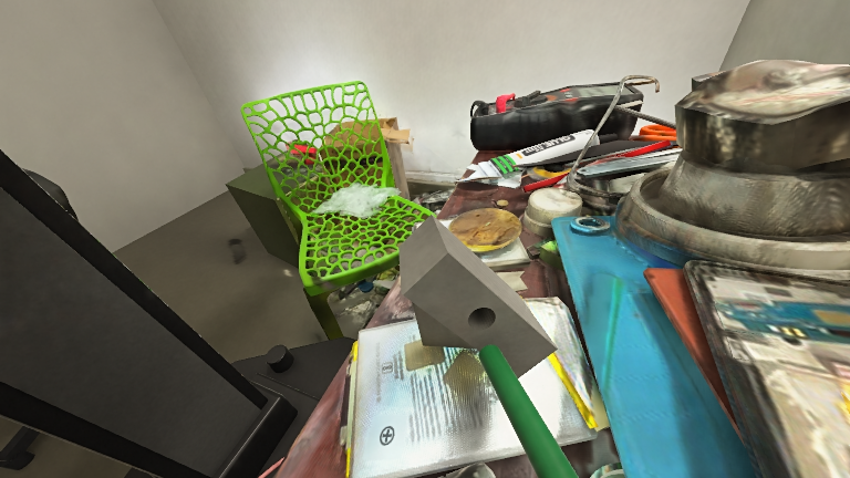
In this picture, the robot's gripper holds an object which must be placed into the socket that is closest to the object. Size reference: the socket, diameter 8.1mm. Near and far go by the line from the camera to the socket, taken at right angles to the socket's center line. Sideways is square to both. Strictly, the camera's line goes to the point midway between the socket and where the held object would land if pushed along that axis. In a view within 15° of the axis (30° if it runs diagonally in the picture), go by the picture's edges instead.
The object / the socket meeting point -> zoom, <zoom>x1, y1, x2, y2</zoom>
<zoom>420, 300, 580, 460</zoom>
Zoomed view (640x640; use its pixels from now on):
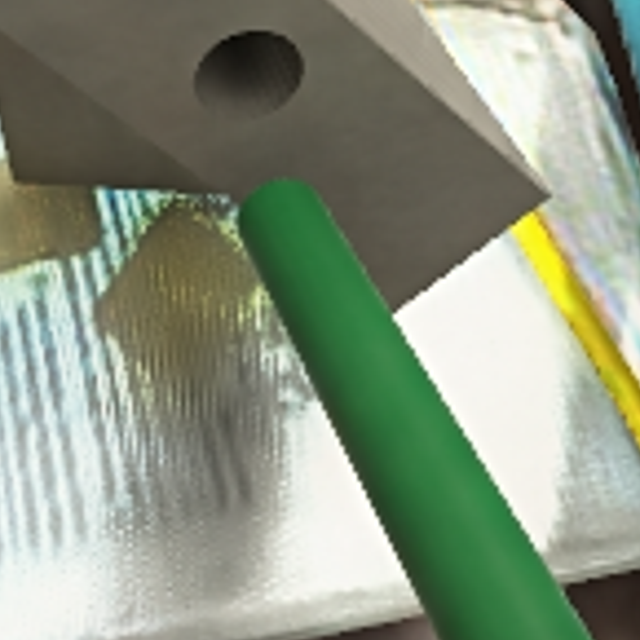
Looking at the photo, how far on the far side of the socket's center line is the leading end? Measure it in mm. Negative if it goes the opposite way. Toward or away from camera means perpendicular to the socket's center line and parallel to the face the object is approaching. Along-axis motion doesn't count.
7.7
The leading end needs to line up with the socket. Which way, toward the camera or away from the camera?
Toward
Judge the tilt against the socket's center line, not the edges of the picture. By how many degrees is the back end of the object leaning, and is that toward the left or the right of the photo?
5°, toward the right.
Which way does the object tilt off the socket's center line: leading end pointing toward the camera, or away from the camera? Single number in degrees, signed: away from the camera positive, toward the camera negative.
2
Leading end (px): [275, 210]
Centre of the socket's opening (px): [248, 76]
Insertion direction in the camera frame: [-0.11, -0.40, 0.91]
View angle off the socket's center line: 43°
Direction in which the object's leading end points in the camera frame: [-0.18, -0.33, 0.93]
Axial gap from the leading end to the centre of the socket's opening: 4.9 mm
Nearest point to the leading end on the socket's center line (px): [270, 124]
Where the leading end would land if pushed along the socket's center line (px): [254, 160]
